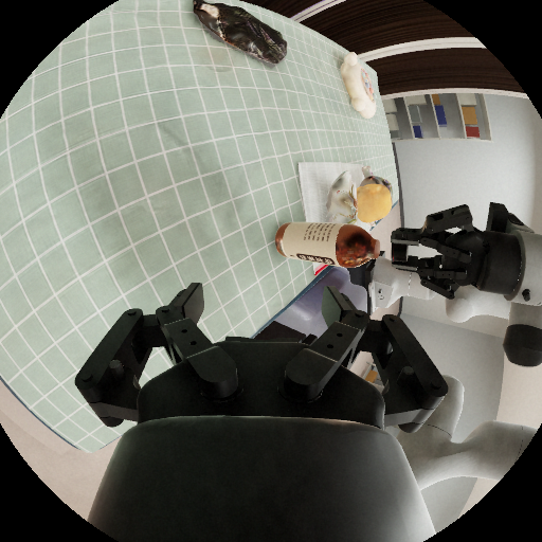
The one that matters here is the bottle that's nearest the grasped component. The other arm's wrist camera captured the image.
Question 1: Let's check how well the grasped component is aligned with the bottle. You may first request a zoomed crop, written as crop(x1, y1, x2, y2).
crop(330, 190, 440, 300)
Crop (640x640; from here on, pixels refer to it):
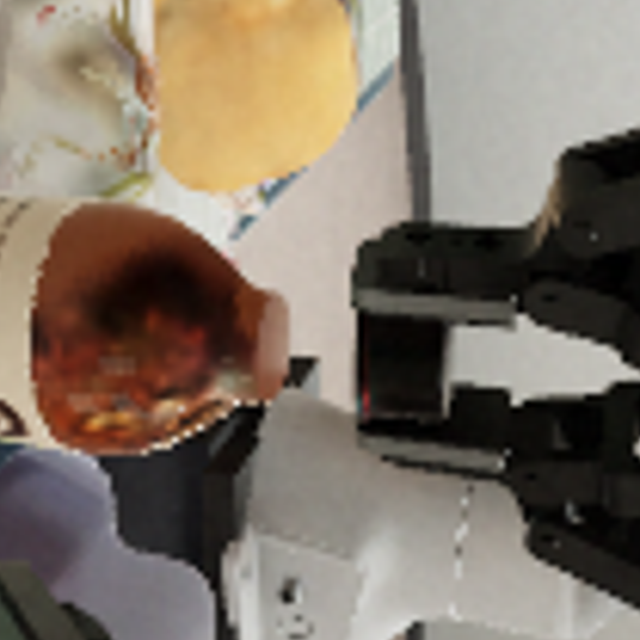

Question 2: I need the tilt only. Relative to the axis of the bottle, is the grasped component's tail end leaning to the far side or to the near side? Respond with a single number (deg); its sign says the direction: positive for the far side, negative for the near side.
7

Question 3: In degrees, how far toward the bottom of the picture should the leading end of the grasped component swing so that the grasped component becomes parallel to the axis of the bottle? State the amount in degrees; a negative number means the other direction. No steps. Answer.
-3

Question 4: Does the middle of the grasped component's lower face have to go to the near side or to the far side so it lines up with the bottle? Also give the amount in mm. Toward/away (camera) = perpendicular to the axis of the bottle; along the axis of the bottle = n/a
Hard to tell from this view: somewhere between 17.0 mm to the near side and 3.0 mm to the far side. I'd look again from closer, or from another side.

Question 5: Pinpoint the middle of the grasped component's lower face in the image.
(363, 346)

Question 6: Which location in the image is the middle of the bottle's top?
(274, 347)

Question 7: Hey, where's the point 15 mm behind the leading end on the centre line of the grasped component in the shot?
(425, 351)

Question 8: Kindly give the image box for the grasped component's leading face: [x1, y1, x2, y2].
[352, 273, 373, 419]

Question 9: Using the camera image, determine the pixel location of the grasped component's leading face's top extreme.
(366, 273)

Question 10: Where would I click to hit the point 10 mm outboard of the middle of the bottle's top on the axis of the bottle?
(313, 352)

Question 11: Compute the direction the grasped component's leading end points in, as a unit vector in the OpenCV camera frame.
[-0.76, -0.10, 0.64]

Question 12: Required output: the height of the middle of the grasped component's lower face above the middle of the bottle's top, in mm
22.0

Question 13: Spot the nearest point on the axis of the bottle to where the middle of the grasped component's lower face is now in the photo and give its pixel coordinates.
(361, 359)

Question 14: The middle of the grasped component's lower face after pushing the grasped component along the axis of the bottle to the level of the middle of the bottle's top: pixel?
(276, 335)
